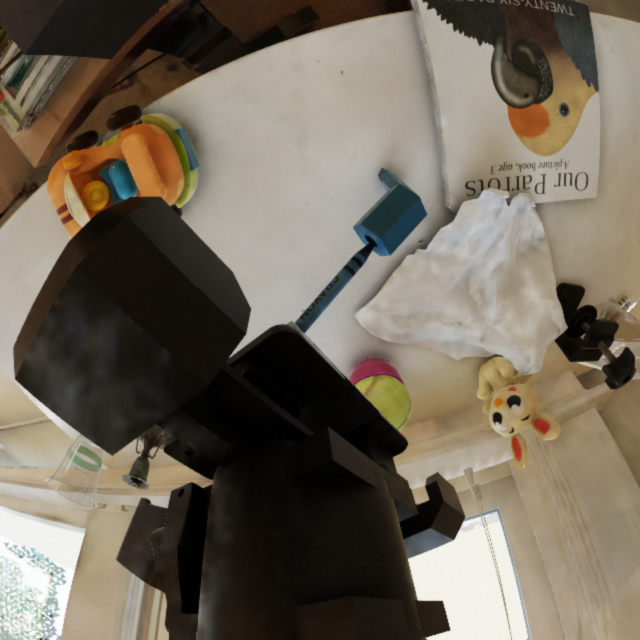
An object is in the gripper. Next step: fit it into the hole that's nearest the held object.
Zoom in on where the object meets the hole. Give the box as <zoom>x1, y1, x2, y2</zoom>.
<zoom>320, 190, 420, 290</zoom>
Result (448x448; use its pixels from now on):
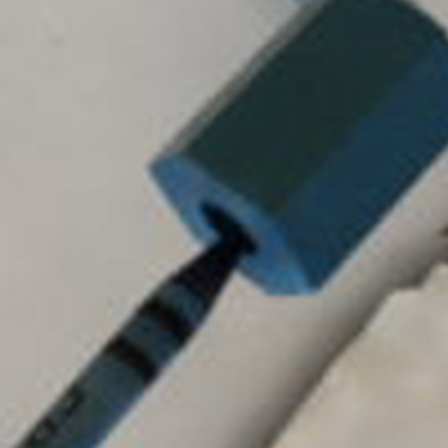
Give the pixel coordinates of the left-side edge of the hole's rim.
(200, 203)
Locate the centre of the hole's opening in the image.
(228, 229)
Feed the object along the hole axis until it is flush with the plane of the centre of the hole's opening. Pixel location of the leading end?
(238, 238)
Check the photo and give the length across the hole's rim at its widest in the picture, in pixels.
76 px
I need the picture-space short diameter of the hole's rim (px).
23 px
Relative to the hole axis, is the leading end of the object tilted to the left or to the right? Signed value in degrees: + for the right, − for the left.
-1
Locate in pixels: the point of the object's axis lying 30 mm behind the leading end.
(99, 398)
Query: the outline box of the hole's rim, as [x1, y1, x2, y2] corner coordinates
[199, 201, 257, 255]
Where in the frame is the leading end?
(236, 241)
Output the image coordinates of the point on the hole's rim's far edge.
(220, 237)
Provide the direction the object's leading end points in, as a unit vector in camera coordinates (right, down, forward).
[0.63, -0.74, 0.23]
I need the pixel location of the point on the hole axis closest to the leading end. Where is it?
(226, 231)
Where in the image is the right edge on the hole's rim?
(256, 254)
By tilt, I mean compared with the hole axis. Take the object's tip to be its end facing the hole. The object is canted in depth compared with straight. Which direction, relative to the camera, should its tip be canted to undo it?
Toward the camera
